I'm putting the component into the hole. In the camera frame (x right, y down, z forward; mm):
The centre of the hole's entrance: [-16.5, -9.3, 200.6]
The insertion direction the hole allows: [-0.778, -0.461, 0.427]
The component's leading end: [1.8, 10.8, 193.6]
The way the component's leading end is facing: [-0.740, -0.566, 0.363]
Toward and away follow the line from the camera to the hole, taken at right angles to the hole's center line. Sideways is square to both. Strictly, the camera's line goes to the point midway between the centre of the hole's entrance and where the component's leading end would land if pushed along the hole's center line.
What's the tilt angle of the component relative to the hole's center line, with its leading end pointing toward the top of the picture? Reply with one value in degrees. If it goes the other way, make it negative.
6

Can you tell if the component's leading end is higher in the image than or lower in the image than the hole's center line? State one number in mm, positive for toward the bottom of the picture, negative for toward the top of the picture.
7.9

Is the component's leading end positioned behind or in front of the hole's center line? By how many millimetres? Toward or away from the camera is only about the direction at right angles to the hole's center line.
behind, 4.9 mm

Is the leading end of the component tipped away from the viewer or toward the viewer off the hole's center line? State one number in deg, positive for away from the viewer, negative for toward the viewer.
-4
